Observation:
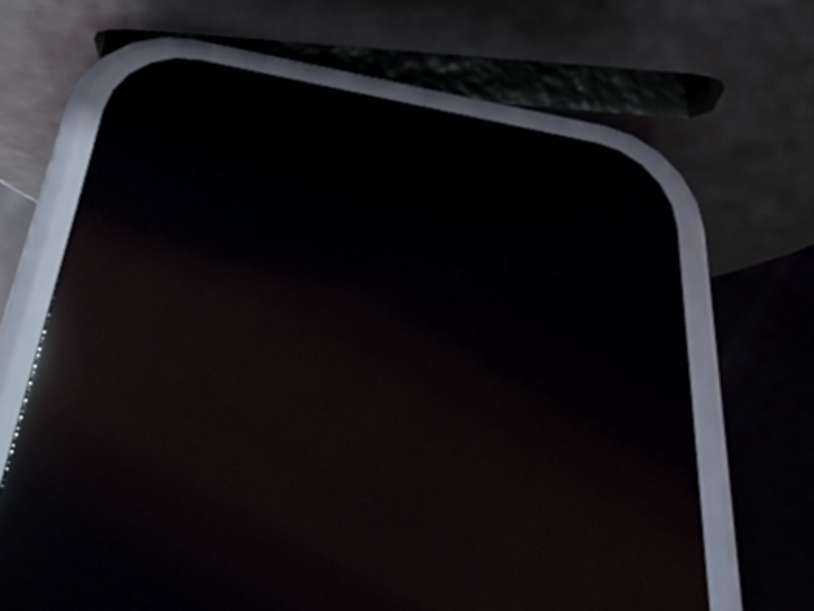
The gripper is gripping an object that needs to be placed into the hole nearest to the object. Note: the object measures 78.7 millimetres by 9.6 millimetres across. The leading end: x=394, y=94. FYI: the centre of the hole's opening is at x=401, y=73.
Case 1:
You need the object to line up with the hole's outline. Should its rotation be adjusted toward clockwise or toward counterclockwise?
It should be adjusted toward counterclockwise.

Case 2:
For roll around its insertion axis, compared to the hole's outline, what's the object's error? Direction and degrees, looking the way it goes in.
Clockwise 11°

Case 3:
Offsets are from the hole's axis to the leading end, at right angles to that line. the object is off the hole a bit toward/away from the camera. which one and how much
away, 2 mm

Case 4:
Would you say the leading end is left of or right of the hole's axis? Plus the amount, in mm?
1 mm left

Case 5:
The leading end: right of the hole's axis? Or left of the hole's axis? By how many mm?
1 mm left

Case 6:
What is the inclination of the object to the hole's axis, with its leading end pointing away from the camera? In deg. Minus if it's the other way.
+1
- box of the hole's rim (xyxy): [93, 29, 718, 116]
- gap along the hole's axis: 2 mm
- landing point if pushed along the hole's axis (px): x=395, y=82
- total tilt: 2 deg
